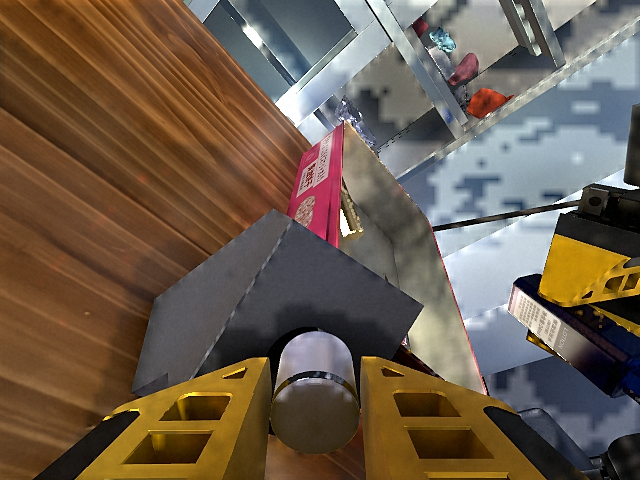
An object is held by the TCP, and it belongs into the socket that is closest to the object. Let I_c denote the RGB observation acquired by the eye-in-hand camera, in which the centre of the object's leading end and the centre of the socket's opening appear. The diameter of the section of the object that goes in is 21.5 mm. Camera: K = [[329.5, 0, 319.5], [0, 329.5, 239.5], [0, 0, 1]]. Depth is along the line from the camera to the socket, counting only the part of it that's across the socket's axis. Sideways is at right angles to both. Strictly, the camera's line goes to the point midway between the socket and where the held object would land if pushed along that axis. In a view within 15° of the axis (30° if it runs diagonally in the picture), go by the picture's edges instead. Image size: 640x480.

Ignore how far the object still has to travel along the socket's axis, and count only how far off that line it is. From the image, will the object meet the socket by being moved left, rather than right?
Yes
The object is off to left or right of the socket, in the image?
Right
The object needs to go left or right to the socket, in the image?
Left
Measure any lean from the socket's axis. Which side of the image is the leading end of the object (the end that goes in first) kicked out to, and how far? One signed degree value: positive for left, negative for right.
-22°
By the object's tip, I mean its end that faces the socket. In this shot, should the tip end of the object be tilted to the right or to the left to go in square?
It should be tilted to the left.
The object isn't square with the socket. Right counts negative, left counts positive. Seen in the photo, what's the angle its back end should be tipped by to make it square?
-22°
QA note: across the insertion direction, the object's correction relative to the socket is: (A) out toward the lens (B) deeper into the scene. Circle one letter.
B
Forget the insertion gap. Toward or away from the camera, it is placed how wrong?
Too much toward the camera
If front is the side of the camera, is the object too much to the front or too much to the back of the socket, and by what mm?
Too much to the front, 4.5 mm.
